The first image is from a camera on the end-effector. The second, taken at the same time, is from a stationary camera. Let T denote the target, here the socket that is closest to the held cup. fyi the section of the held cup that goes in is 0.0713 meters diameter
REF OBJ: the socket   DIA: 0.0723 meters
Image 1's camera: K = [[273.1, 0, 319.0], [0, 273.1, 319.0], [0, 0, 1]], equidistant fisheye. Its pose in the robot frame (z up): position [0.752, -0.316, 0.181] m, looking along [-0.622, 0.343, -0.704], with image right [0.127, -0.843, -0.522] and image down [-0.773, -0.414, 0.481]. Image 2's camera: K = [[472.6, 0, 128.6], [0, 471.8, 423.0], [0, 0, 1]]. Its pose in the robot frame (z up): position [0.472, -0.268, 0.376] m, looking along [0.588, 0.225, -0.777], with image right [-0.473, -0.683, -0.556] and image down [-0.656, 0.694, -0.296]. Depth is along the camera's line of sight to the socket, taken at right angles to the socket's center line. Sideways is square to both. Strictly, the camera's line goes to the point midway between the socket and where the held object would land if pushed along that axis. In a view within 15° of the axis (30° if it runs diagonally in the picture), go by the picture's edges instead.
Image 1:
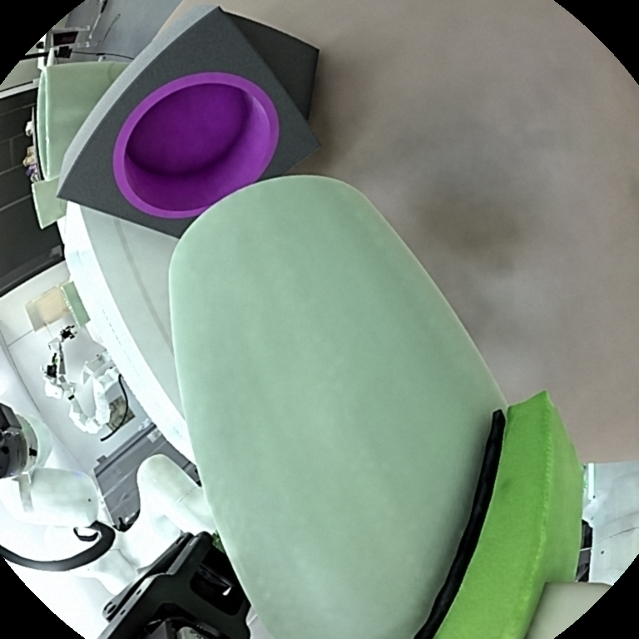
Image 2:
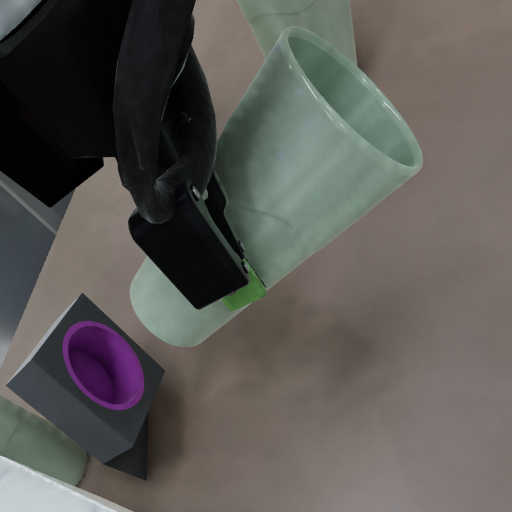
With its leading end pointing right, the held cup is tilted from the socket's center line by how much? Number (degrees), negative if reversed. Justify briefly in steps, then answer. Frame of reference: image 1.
Leading end at (276, 261)
50 mm back along its center line: (341, 417)
If it were straight, that would be at (362, 405)
The difference has a component of 24.1 px left
At about 3.8 px/mm, that's 24.1 / 3.8 = 6.3 mm
Its back end leans asin(6.3 / 50) = 7° that way, so its leading end points right
=> 7
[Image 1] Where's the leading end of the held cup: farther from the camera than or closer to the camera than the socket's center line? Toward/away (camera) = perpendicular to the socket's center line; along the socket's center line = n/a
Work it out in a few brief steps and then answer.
Image 1: leading end at (276, 261), socket at (200, 154)
Image 2: leading end at (168, 309), socket at (105, 364)
Let g be the gap along the axis, d the offset away from image 1's camera, and s the offset to the right in image 1
s ≈ 5.8 mm
In image 1 it looks 39.4 mm out along the axis: 0.56 g + 0.83 d - 0.03 s = 39.4
In image 2 it looks 60.2 mm out along the axis: 0.75 g - 0.06 d + 0.65 s = 60.2
Solving: g = 75.0 mm, d = -2.9 mm
=> closer
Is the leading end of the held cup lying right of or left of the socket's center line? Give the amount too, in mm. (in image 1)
right, 5.8 mm
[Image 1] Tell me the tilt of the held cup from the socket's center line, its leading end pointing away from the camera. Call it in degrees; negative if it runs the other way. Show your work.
If it were straight, the held cup would be seen about 62° from end-on
It's seen about 55° from end-on
Its back end leans 62 - 55 = 7° closer to the camera, so its leading end points farther from the camera
=> 7
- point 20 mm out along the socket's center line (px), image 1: (211, 176)
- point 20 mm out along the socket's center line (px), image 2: (120, 352)
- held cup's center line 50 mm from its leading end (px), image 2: (211, 262)
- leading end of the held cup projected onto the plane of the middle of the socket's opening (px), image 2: (107, 359)
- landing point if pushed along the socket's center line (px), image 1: (208, 143)
